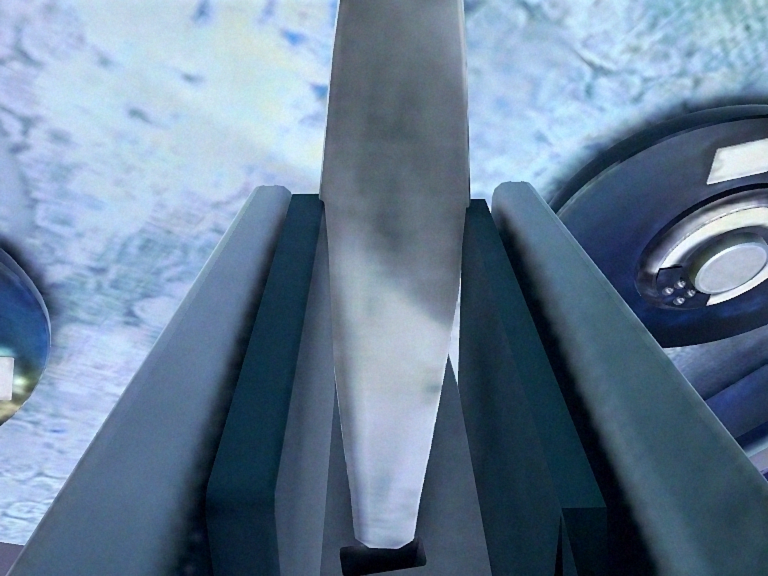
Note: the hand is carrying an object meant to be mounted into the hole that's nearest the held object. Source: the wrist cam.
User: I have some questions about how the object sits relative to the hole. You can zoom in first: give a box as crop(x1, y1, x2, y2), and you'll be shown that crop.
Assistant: crop(240, 336, 480, 576)
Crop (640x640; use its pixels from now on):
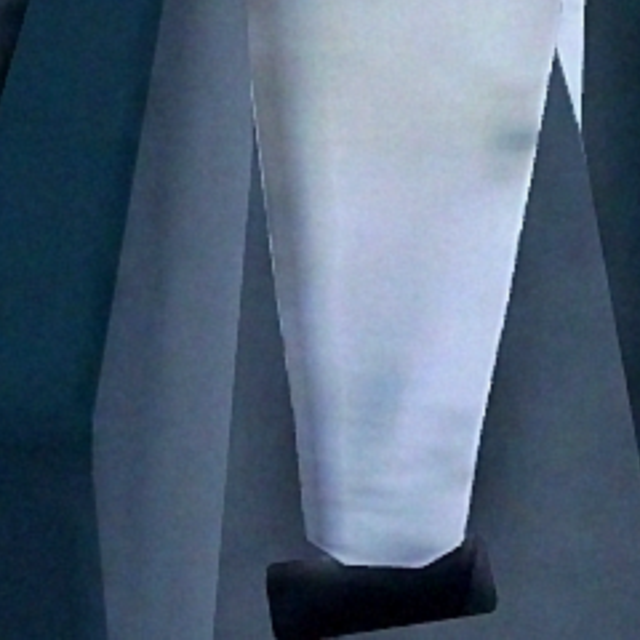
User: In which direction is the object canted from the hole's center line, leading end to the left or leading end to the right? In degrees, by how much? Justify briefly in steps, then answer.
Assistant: Leading end at (384, 547)
50 mm back along its center line: (399, 59)
If it were straight, that would be at (462, 76)
The difference has a component of 65.0 px to the left
At about 23.17 px/mm, that's 65.0 / 23.17 = 2.8 mm
Its back end leans asin(2.8 / 50) = 3° that way, so its leading end points to the right
Answer: 3 degrees right
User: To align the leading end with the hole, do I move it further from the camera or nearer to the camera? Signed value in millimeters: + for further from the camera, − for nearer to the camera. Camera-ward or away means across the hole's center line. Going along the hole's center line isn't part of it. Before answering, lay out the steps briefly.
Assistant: Leading end at (384, 547), hole at (381, 588)
Gap along the axis ≈ 2.3 mm
Pushed straight in, it lands at (381, 562)
Its miss has a component of 25.6 px further from the camera
Scale that way ≈ 15.8 px/mm
Offset = 25.6 / 15.8 = 1.6 mm
Answer: -1.6
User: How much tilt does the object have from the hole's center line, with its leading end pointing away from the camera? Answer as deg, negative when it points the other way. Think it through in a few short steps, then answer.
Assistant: If it were straight, the object would be seen about 23° from end-on
It's seen about 24° from end-on
Its back end leans 24 - 23 = 1° further from the camera, so its leading end points nearer to the camera
Answer: -1
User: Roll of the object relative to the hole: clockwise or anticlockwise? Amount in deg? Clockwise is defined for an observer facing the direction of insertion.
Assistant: 12 degrees clockwise
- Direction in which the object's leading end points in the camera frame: [-0.01, 0.66, 0.75]
